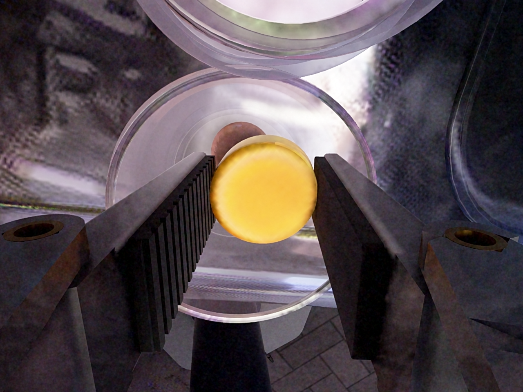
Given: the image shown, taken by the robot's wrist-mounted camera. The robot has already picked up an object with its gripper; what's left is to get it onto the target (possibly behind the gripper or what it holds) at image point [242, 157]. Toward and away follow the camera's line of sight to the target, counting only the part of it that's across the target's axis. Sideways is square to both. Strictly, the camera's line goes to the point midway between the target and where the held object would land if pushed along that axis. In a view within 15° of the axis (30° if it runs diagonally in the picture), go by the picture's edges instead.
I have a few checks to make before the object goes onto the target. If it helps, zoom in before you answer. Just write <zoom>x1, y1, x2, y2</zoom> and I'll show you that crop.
<zoom>140, 90, 310, 260</zoom>
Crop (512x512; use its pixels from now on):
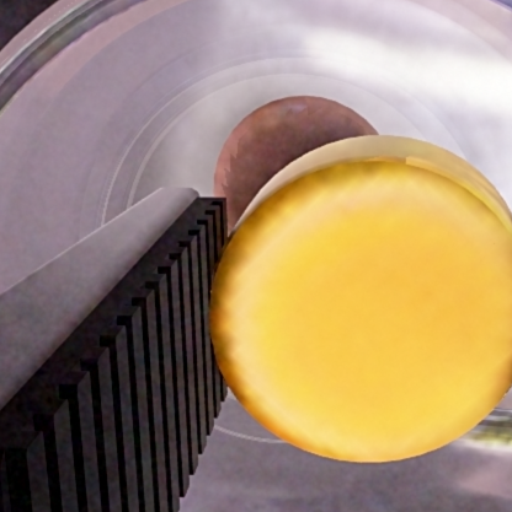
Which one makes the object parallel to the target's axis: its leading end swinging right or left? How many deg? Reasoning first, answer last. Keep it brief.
Leading end at [374, 278]
10 mm back along its center line: [373, 309]
If it were straight, that would be at [388, 309]
The difference has a component of 13.8 px left
At about 10.07 px/mm, that's 13.8 / 10.07 = 1.4 mm
Its back end leans asin(1.4 / 10) = 8° that way, so its leading end points right
Answer: 8° left
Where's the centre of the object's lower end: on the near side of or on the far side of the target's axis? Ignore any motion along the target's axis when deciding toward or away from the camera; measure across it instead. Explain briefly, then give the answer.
Leading end at [374, 278], target at [308, 204]
Gap along the axis ≈ 23.0 mm
Pushed straight on, it lands at [349, 224]
Its miss has a component of 34.7 px to the far side
Scale that way ≈ 7.58 px/mm
Offset = 34.7 / 7.58 = 4.6 mm
Answer: far side
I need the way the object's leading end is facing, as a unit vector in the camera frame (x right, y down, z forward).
[0.01, -0.34, 0.94]
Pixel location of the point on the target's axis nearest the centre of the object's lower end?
[325, 255]
